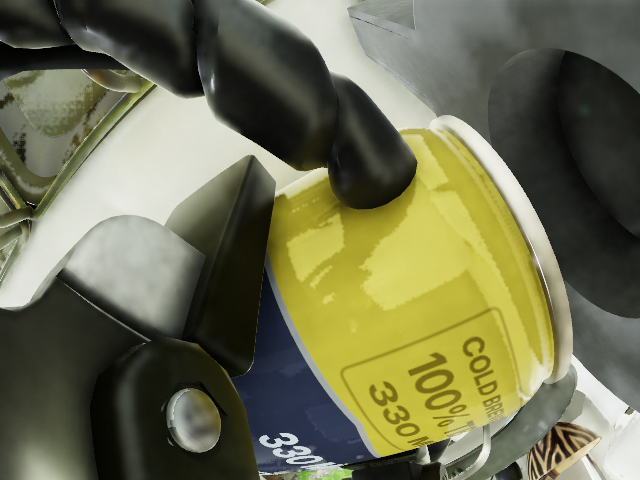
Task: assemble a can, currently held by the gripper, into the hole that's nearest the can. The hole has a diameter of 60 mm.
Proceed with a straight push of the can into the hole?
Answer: No. Tilt the can's tail end 5.7° toward the bottom of the picture and 8.1° to the near side, pivoting on its leading end. Then slide it straight in.
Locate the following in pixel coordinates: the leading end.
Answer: x=501, y=247
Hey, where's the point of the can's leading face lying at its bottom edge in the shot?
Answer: x=548, y=372
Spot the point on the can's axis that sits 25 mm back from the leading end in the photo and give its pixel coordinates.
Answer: x=385, y=301
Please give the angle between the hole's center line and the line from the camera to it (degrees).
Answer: 53.9
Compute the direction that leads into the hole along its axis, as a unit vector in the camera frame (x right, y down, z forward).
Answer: [0.86, -0.49, -0.12]
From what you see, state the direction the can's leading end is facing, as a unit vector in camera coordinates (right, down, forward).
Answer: [0.86, -0.42, -0.28]
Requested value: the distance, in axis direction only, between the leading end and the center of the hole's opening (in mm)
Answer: 20.8
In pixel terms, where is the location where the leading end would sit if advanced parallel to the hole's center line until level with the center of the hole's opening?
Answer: x=573, y=197
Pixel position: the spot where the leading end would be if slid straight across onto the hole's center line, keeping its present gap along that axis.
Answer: x=501, y=244
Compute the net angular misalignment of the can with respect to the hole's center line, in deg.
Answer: 9.9
